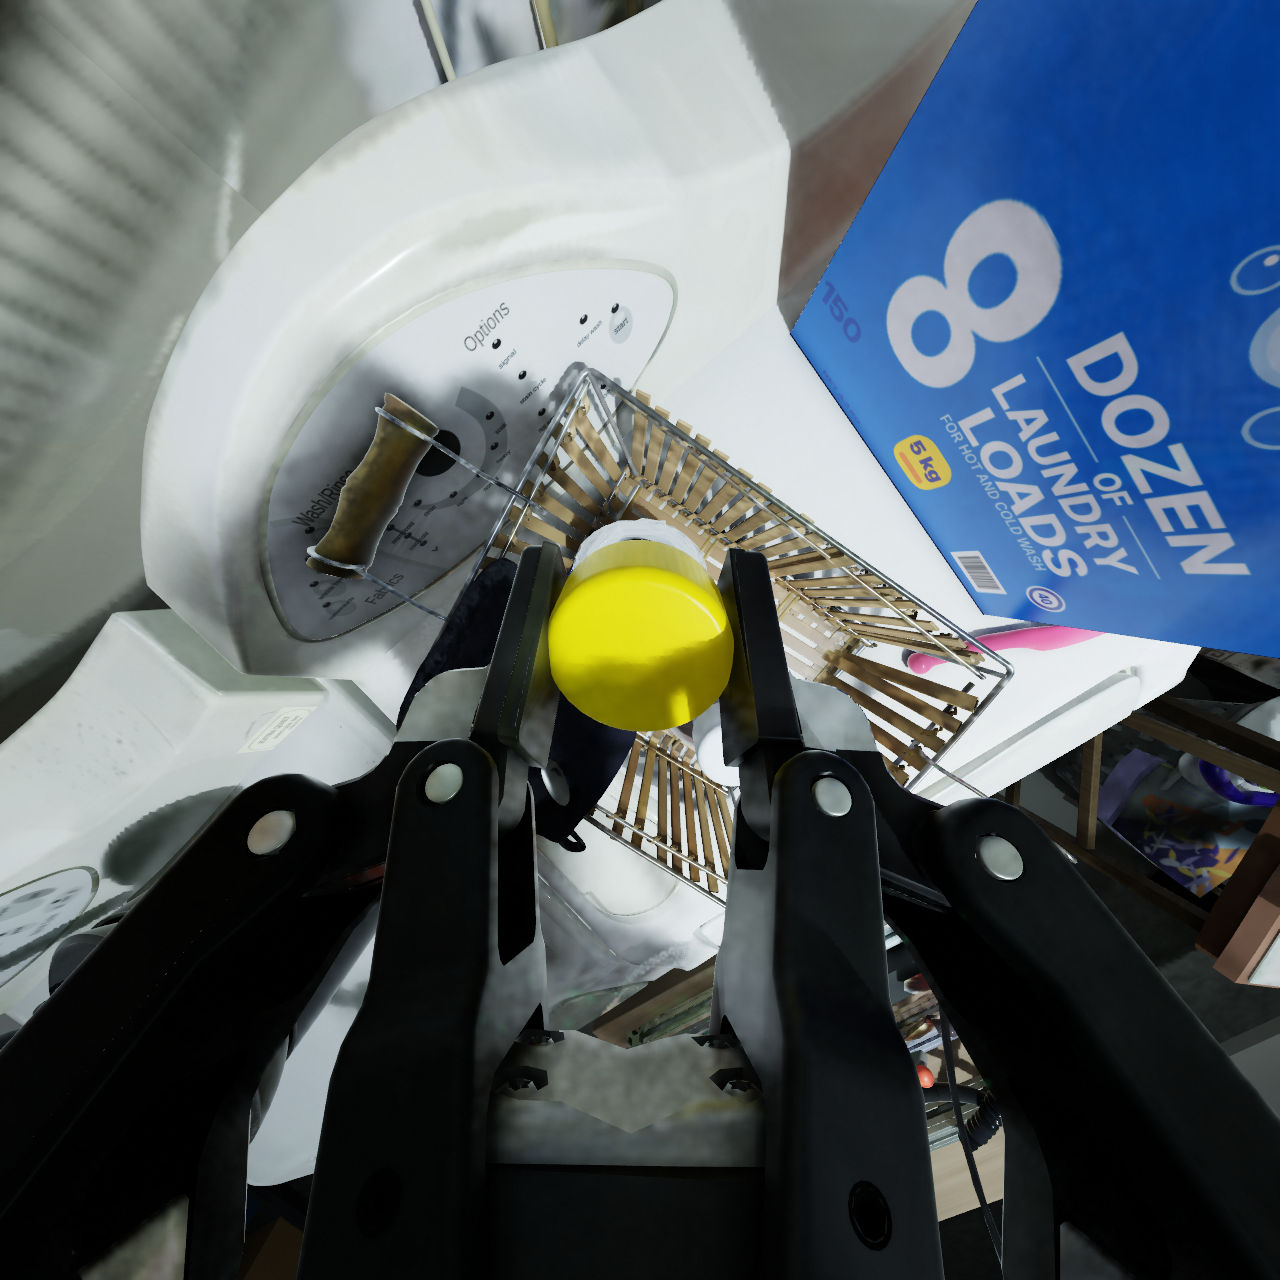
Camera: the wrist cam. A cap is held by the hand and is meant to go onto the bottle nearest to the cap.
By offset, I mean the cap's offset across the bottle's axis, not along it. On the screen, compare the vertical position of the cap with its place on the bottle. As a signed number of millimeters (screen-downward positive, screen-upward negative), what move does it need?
-7.0 mm

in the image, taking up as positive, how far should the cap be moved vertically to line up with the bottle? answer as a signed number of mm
+7.0 mm

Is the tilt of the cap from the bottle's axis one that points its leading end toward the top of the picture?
yes
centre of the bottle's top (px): (643, 584)
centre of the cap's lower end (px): (641, 621)
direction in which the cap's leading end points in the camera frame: [0.03, -0.51, 0.86]
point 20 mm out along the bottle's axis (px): (641, 591)

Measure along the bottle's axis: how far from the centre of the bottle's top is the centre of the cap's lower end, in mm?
Hard to tell from nearly end-on: probably 10 to 21 mm. A side view would settle it.
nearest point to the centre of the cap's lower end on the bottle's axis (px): (642, 589)
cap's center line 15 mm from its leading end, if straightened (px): (639, 635)
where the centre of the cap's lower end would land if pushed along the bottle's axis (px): (643, 612)
